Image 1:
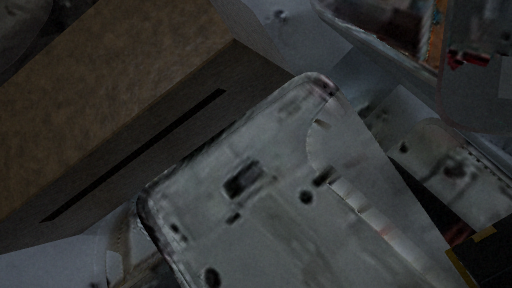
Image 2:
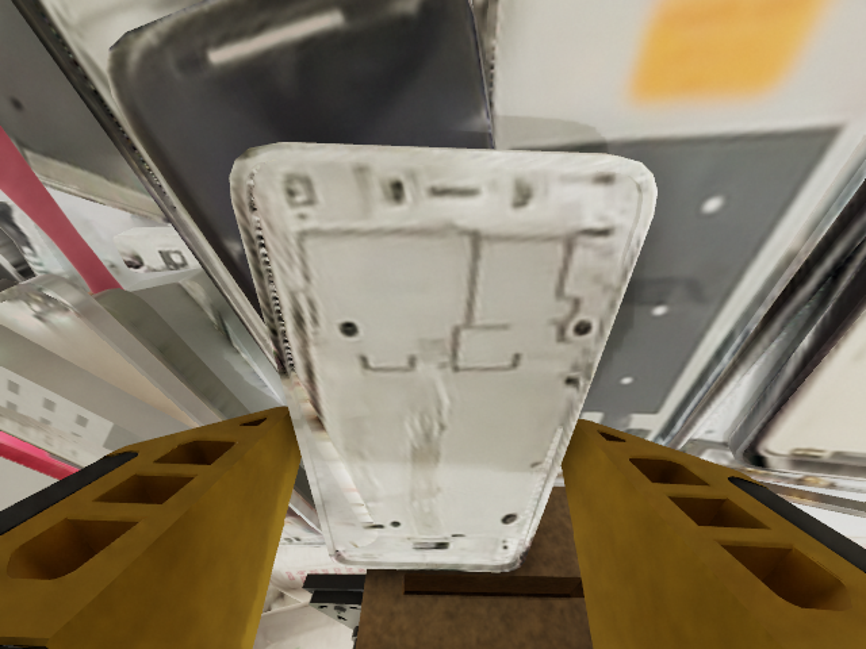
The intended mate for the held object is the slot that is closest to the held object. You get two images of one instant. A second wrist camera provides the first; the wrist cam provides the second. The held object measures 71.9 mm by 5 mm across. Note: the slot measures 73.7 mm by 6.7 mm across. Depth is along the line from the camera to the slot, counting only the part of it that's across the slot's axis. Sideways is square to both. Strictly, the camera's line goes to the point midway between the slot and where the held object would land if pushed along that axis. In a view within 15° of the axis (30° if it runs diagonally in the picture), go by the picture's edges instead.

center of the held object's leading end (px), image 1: (219, 133)
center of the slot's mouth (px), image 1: (128, 159)
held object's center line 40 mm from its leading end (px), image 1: (295, 248)
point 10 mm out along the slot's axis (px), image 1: (144, 187)
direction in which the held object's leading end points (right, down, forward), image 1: [-0.55, -0.83, 0.09]
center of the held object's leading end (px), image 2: (426, 562)
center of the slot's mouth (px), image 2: (495, 585)
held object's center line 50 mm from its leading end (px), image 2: (430, 486)
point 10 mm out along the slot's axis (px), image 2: (499, 577)
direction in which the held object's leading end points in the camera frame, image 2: [-0.03, 0.85, 0.53]
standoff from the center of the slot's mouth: 8.7 mm
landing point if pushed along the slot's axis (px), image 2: (426, 570)
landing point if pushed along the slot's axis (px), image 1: (204, 109)
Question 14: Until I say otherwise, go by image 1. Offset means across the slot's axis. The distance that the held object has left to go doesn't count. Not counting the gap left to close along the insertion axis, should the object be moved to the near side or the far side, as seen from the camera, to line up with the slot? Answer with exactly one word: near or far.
far
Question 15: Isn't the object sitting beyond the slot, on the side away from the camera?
No
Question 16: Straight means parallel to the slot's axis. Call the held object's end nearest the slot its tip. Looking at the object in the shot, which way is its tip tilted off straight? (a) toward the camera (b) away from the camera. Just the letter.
a
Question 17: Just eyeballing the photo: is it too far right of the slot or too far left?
It's too far right.
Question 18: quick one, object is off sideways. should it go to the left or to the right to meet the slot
to the left
